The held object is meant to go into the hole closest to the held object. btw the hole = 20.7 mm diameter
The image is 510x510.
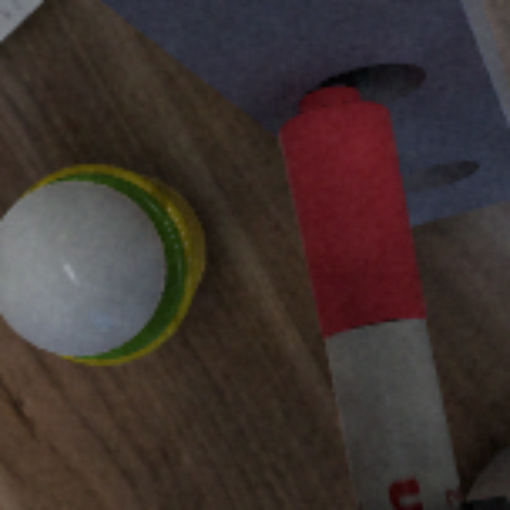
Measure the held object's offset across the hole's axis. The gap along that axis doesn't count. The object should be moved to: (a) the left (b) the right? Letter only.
b
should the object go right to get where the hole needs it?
yes
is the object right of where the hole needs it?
no
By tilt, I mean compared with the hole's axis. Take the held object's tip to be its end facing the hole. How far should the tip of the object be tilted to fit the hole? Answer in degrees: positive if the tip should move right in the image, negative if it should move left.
-1.7°
